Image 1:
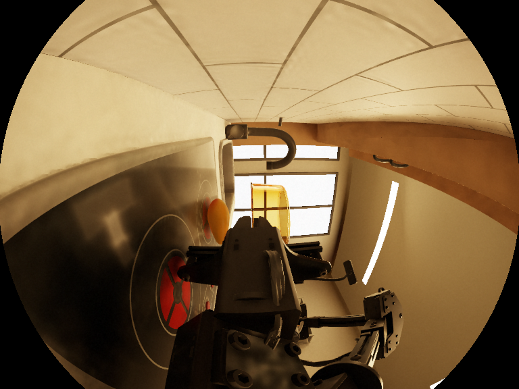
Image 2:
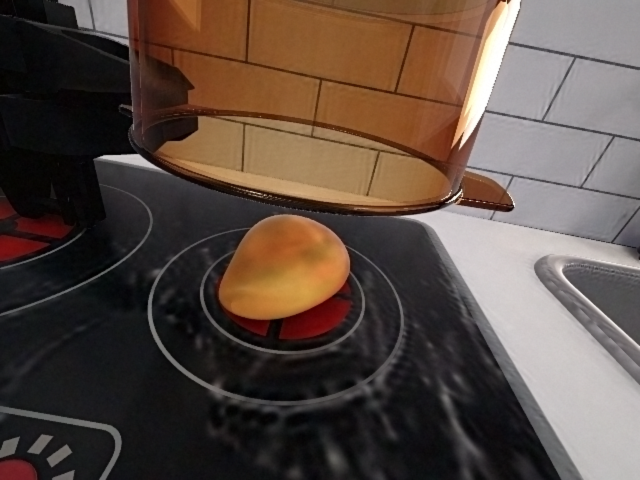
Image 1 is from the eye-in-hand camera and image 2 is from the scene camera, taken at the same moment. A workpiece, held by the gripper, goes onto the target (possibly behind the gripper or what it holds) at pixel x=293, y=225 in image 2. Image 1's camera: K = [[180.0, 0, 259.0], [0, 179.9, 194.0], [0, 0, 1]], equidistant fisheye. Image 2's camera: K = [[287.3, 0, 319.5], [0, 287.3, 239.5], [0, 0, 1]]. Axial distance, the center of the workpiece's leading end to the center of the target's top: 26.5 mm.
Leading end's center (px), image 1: [251, 218]
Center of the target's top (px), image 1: [229, 217]
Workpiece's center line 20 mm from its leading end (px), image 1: [268, 217]
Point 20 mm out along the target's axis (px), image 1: [246, 217]
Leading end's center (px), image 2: [306, 148]
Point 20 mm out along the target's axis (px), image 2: [301, 167]
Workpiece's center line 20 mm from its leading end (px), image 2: [318, 67]
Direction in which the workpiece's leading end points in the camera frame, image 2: [-0.17, 0.85, 0.50]
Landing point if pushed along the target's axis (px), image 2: [294, 229]
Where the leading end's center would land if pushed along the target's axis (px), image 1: [229, 219]
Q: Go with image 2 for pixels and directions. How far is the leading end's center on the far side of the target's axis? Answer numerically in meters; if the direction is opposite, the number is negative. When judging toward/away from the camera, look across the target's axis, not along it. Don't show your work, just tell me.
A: -0.002
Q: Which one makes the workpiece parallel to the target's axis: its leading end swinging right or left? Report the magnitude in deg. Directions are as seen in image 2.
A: 0°
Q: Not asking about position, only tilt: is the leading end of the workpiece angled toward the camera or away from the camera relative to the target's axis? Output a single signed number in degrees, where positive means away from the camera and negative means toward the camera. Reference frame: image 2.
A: 0
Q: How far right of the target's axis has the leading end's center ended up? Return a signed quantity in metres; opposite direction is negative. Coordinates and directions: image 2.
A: 0.001
